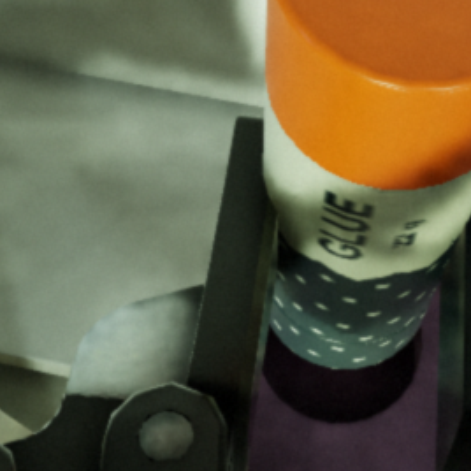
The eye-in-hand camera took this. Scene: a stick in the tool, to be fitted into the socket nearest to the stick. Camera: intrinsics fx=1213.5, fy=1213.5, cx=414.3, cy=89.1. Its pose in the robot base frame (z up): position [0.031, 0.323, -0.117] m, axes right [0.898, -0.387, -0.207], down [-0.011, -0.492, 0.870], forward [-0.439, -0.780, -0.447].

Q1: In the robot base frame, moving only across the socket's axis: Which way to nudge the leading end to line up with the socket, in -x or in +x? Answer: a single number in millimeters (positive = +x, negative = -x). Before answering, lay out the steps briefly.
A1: Move right ≈ 0.0 mm, along [0.86, -0.47, -0.21]
Move down in the image ≈ 3.8 mm, along [0.18, -0.10, 0.98]
x: 0.0 × 0.86 + 3.8 × 0.18 = 0.7 mm
=> 0.7

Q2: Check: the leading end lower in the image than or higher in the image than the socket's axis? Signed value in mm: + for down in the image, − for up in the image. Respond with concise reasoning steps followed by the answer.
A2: Leading end at (345, 286), socket at (339, 339)
Gap along the axis ≈ 17.3 mm
Pushed straight in, it lands at (340, 316)
Its miss has a component of 22.5 px up in the image
Scale that way ≈ 5.95 px/mm
Offset = 22.5 / 5.95 = 3.8 mm
=> -3.8

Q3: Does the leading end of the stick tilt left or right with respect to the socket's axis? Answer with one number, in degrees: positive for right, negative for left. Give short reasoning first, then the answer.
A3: Leading end at (345, 286)
50 mm back along its center line: (369, 157)
If it were straight, that would be at (364, 161)
The difference has a component of 4.8 px right
At about 8.55 px/mm, that's 4.8 / 8.55 = 0.6 mm
Its back end leans asin(0.6 / 50) = 1° that way, so its leading end points left
=> -1

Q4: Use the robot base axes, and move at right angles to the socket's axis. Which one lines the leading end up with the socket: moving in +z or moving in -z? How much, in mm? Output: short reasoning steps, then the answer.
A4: Move right ≈ 0.0 mm, along [0.86, -0.47, -0.21]
Move down in the image ≈ 3.8 mm, along [0.18, -0.10, 0.98]
z: 0.0 × -0.21 + 3.8 × 0.98 = 3.7 mm
=> 3.7 mm +z

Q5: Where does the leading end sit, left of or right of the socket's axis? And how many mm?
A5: 0.0 mm

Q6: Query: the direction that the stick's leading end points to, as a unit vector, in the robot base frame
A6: [-0.49, -0.87, 0.01]

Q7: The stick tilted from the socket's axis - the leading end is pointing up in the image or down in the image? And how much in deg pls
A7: 1° down

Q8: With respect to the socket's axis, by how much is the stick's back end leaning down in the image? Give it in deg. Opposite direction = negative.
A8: -1

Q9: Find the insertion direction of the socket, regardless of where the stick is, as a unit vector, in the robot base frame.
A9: [-0.48, -0.88, 0.00]

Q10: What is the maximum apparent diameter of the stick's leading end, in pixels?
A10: 169

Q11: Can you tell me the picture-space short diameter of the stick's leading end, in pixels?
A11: 162

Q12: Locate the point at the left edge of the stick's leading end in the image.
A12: (260, 283)

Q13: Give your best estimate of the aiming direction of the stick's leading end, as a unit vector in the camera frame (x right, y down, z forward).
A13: [-0.11, 0.45, 0.89]

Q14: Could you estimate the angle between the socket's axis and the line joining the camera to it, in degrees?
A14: 14

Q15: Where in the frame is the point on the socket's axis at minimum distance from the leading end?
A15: (344, 310)
